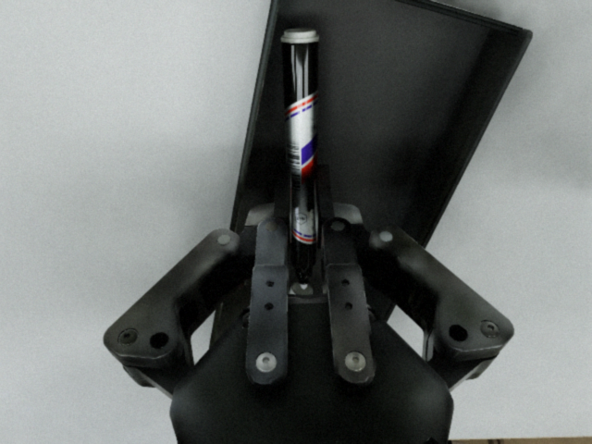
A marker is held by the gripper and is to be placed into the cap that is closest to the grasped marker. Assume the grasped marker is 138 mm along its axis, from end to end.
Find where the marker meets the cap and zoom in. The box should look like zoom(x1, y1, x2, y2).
zoom(260, 230, 360, 330)
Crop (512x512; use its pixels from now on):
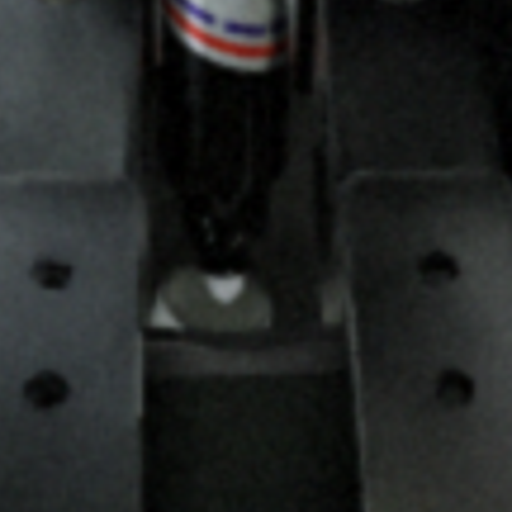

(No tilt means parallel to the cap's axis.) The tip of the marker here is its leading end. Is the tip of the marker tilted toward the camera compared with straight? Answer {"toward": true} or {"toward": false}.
{"toward": false}

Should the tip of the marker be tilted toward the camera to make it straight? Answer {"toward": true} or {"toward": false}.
{"toward": true}

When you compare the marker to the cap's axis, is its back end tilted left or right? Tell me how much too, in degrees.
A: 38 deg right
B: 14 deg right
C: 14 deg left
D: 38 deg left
C

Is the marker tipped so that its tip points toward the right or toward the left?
Its tip points toward the right.

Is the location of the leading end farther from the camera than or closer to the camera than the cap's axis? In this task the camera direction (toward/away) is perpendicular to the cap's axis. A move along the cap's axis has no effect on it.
Closer

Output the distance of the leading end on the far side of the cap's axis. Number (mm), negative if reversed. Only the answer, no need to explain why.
-5.0
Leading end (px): (225, 299)
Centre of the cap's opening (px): (216, 299)
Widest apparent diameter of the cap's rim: 98 px
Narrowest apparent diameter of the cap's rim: 64 px
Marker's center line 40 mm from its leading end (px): (220, 11)
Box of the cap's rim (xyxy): [169, 265, 263, 334]
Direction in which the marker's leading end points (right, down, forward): [0.02, 0.84, 0.54]
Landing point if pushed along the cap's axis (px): (215, 328)
